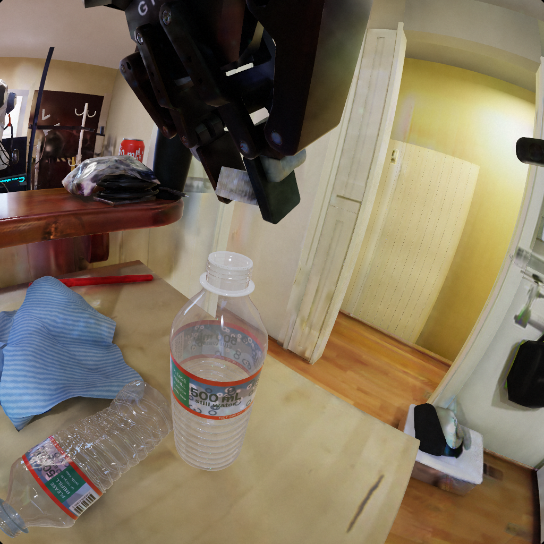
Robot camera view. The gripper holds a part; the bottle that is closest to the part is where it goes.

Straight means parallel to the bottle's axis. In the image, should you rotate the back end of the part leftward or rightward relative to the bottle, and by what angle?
Leftward, 3°
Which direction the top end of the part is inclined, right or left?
It is inclined to the right.
